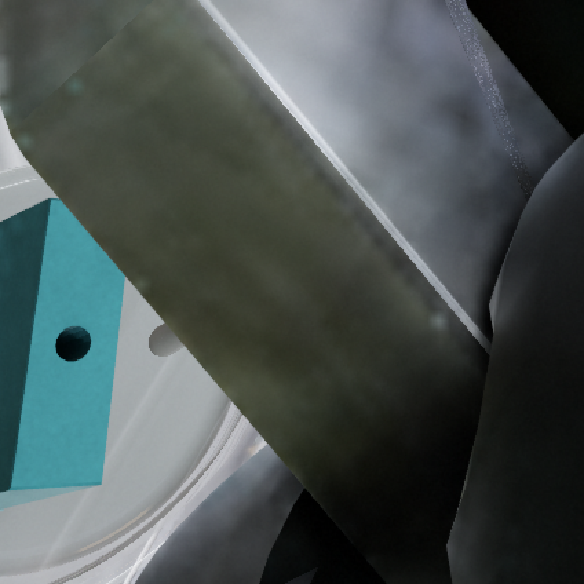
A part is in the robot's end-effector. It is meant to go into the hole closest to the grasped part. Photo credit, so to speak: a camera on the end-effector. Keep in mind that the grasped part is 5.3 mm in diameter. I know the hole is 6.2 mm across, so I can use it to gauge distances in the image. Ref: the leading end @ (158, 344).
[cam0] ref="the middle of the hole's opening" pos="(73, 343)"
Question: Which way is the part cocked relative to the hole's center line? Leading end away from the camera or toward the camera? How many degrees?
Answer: 2° away

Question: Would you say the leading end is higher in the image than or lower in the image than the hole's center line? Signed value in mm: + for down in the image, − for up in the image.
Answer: 5.1

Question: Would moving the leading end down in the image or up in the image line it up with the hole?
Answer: Up

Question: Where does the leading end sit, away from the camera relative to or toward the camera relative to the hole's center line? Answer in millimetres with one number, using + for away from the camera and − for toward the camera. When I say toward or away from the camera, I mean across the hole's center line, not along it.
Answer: 3.4

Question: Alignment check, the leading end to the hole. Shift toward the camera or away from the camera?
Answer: Toward
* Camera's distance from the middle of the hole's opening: 31.7 cm
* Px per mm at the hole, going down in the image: 5.6
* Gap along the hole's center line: 22.8 mm
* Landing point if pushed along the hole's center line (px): (98, 364)
